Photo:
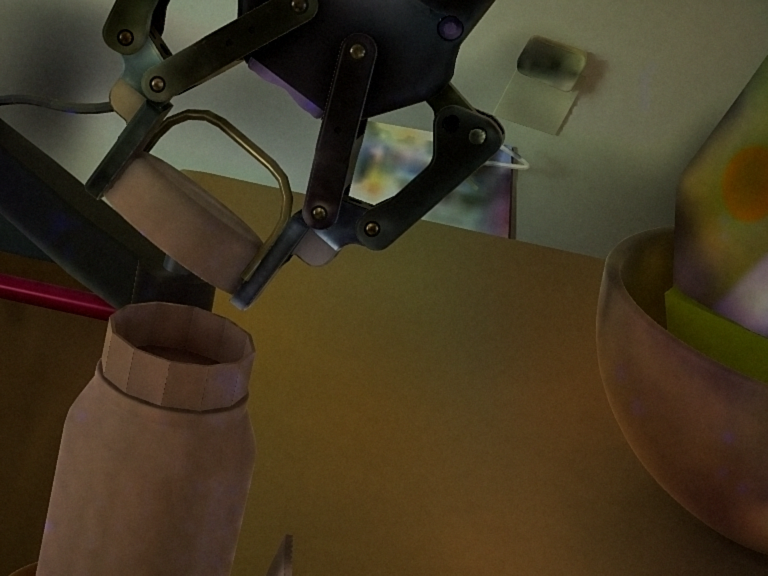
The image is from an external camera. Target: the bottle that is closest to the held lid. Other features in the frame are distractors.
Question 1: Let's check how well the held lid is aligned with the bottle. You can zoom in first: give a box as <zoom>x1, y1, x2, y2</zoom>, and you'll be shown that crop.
<zoom>30, 60, 430, 460</zoom>
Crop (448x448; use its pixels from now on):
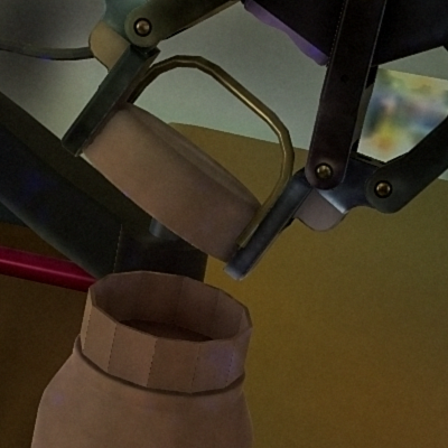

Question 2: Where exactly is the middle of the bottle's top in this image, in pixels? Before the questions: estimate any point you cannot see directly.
(170, 306)

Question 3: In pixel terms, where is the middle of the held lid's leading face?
(156, 205)

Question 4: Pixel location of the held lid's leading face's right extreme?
(232, 262)

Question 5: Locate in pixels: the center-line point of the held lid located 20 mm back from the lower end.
(196, 154)

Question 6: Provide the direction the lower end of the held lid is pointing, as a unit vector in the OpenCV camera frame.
[-0.62, 0.78, 0.09]

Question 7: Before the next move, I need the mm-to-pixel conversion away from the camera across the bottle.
1.3

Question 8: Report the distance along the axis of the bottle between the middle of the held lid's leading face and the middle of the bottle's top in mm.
34.2 mm

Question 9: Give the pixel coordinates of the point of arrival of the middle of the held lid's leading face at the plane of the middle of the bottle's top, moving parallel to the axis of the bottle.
(136, 303)

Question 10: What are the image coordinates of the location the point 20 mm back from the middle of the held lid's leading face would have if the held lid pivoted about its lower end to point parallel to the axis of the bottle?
(168, 146)

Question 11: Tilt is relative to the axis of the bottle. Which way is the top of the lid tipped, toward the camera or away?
away

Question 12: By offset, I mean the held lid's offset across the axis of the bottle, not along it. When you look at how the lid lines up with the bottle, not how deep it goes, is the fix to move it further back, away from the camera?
Yes

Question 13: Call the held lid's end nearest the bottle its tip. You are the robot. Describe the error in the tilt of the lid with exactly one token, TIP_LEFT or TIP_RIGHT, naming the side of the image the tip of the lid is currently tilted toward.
TIP_LEFT

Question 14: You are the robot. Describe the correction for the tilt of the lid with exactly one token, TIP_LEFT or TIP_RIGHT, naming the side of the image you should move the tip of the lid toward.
TIP_RIGHT
